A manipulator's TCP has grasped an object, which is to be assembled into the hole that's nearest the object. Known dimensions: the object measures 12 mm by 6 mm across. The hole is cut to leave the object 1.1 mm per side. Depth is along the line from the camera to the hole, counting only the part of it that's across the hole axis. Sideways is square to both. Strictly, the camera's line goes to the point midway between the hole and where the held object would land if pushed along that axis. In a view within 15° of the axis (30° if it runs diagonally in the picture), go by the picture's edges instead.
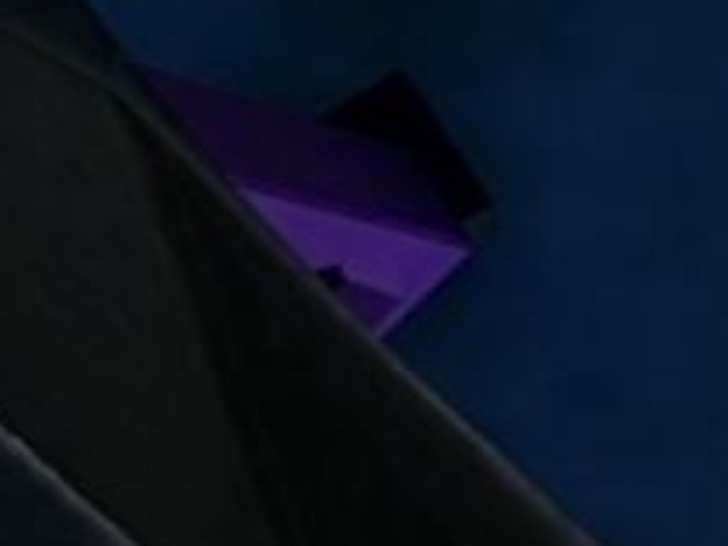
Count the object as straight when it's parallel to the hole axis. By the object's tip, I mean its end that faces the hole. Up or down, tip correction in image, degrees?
Up 25°
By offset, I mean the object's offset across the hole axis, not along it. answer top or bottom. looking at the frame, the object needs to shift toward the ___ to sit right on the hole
top
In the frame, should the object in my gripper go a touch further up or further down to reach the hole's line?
up
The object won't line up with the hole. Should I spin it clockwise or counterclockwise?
Spin it 15° clockwise.
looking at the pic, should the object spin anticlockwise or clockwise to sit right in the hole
clockwise
